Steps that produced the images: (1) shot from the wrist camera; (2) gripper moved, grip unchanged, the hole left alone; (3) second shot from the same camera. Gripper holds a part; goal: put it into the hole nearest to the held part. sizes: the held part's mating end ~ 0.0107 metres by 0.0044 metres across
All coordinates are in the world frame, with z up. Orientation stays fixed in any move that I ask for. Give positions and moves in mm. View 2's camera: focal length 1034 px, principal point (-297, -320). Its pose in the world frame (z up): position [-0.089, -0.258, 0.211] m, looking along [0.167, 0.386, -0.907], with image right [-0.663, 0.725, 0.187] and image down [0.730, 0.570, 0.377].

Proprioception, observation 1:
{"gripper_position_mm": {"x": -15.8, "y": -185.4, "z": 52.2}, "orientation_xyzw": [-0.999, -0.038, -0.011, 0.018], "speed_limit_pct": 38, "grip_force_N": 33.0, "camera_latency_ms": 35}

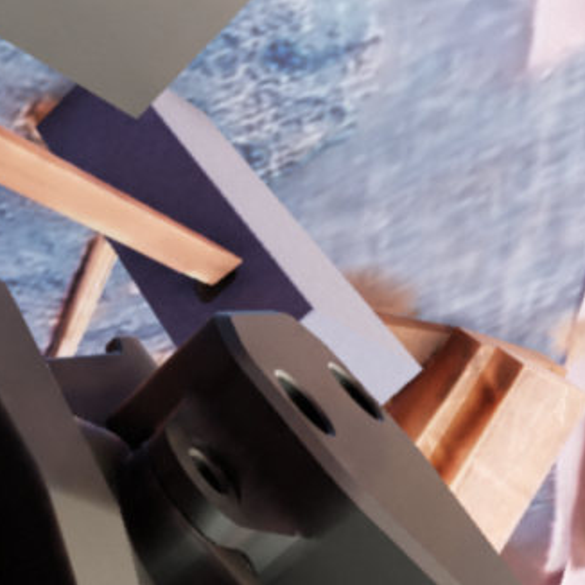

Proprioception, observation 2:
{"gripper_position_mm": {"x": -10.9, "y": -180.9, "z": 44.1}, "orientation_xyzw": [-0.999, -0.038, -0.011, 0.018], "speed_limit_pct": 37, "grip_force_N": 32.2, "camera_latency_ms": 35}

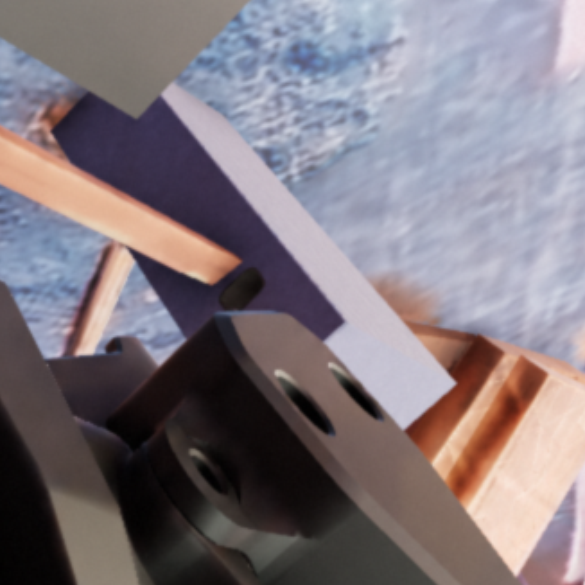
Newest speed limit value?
37%

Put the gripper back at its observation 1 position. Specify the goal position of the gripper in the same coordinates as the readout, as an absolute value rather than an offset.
{"x": -15.8, "y": -185.4, "z": 52.2}

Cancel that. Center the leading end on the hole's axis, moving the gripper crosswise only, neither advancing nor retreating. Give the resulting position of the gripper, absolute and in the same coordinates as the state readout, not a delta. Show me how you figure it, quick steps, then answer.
Now at {"x": -10.9, "y": -180.9, "z": 44.1}
Move by {"x": 0.3, "y": 0.0, "z": 4.0}
x: -10.9 + 0.3 = -10.6
y: -180.9 + 0.0 = -180.9
z: 44.1 + 4.0 = 48.1
Final answer: {"x": -10.6, "y": -180.9, "z": 48.1}
